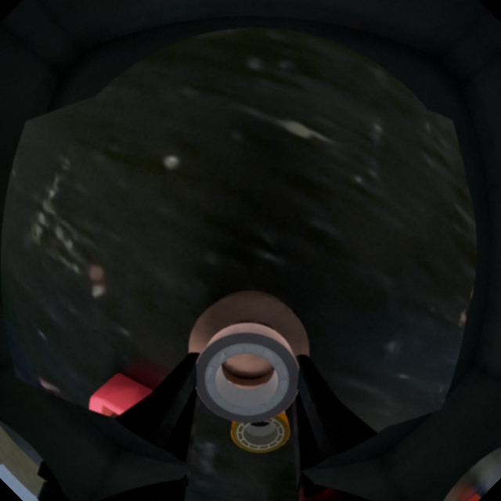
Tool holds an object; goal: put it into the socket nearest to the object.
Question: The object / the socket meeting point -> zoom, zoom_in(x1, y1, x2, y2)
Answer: zoom_in(160, 250, 310, 400)
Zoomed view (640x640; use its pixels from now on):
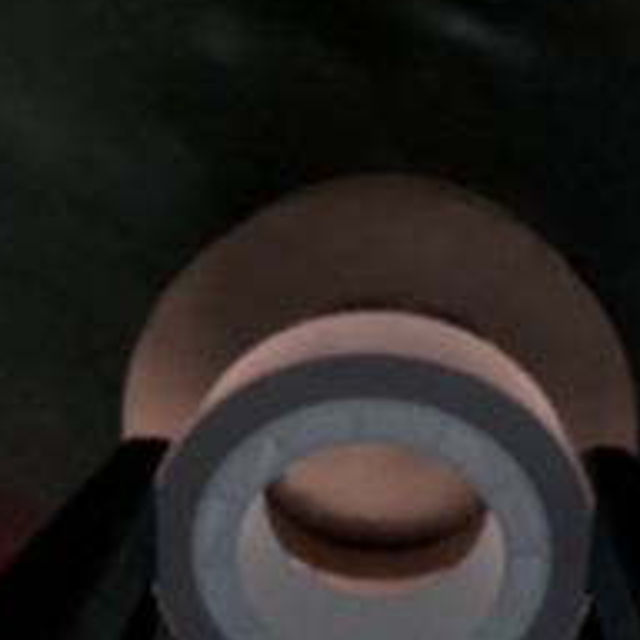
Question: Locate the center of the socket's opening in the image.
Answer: (377, 446)
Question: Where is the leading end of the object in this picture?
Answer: (376, 497)
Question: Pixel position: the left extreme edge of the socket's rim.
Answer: (222, 429)
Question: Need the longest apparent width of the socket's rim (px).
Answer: 312 px
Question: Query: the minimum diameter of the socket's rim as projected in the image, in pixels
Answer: 283 px
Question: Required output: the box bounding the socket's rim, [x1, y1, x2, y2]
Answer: [222, 297, 533, 581]
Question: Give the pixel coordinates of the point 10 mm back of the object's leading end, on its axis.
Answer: (373, 533)
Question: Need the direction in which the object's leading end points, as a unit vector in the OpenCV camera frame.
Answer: [0.02, 0.11, 0.99]
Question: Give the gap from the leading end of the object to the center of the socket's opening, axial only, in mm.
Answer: 34.4 mm
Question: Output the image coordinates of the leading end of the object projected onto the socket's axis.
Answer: (367, 544)
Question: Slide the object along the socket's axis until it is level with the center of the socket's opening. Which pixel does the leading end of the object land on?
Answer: (384, 408)
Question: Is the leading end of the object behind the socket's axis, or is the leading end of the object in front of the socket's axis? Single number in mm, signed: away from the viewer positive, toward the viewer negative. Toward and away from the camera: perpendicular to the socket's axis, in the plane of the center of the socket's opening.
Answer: -6.1
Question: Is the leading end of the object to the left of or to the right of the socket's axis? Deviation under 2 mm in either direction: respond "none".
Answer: none
